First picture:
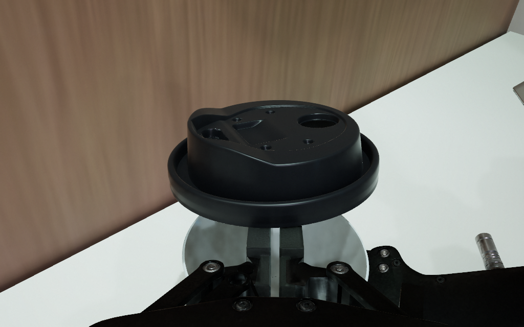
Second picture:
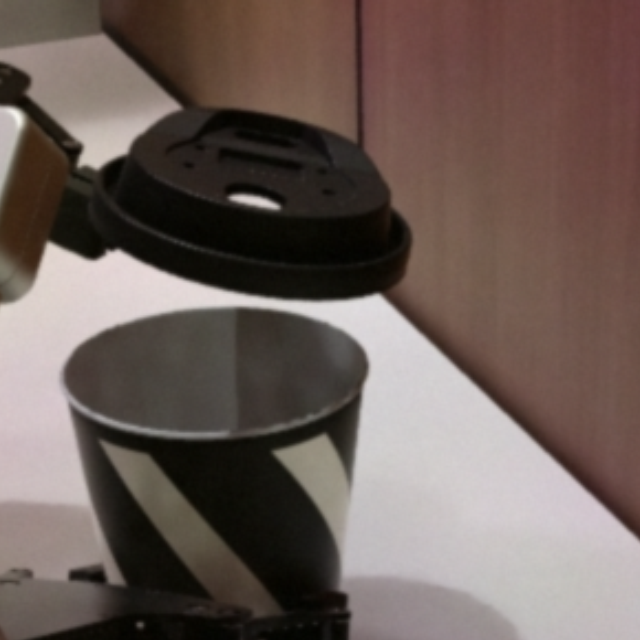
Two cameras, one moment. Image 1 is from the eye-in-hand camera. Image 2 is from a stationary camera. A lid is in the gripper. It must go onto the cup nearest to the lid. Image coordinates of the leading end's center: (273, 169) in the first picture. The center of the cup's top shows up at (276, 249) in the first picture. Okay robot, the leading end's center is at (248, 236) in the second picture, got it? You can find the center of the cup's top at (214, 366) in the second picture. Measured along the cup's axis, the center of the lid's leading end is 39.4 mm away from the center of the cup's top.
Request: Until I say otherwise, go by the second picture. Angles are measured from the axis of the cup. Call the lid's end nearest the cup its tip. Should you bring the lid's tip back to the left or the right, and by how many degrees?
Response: The right, 13°

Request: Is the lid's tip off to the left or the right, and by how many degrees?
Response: The left, 13°

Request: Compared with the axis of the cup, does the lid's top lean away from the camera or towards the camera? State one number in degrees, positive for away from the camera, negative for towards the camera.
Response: 1
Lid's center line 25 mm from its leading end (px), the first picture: (271, 115)
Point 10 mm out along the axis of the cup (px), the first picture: (277, 234)
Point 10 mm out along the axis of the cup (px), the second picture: (212, 334)
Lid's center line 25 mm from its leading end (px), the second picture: (265, 151)
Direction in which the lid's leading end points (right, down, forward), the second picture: [-0.19, 0.89, 0.41]
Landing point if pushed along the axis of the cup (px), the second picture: (253, 365)
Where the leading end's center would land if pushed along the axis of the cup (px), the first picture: (266, 232)

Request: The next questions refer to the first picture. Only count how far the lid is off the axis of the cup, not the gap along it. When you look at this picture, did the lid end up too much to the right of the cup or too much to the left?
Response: left

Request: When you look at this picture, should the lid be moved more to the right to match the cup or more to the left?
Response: right
